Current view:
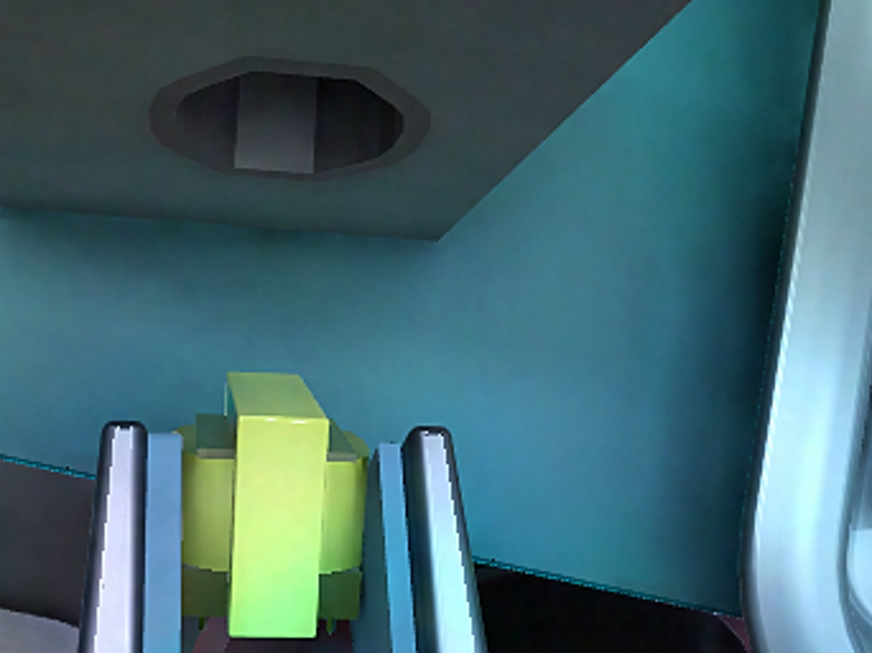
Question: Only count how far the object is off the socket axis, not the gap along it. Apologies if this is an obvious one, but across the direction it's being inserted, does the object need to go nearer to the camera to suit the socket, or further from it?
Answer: further

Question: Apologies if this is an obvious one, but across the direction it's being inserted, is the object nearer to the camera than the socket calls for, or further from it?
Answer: nearer

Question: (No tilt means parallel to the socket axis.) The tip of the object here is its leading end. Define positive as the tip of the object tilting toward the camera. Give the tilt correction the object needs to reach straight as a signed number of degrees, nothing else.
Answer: -15.2

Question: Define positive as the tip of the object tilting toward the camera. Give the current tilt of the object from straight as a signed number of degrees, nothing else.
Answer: 15.2
